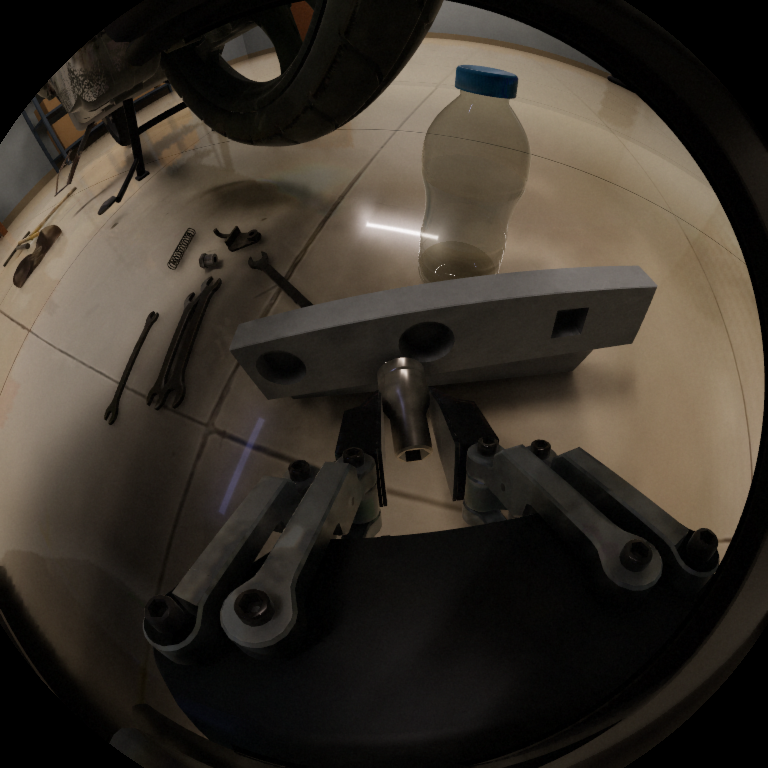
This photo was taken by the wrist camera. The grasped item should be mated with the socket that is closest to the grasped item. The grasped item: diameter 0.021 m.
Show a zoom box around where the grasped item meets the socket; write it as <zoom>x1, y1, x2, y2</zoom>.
<zoom>260, 280, 510, 530</zoom>
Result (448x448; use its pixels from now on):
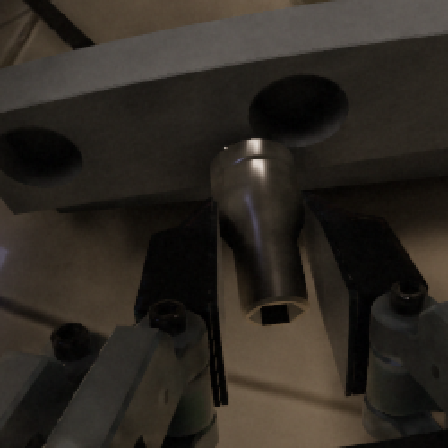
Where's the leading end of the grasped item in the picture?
(251, 161)
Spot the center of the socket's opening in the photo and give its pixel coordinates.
(298, 113)
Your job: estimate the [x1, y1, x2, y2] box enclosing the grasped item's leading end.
[211, 134, 290, 185]
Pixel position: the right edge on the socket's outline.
(349, 106)
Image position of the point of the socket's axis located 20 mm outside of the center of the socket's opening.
(311, 179)
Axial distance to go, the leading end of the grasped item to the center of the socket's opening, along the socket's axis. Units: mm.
1 mm
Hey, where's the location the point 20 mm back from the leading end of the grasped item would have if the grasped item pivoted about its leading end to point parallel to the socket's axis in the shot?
(257, 227)
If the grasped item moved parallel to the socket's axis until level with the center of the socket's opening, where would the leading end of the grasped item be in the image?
(250, 157)
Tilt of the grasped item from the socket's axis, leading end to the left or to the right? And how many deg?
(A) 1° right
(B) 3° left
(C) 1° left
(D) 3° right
B
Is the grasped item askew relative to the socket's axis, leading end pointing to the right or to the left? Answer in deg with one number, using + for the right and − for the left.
-3
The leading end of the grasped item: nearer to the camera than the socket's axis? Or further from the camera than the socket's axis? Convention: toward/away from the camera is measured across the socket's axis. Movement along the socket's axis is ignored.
further
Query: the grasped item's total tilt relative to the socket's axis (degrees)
3°
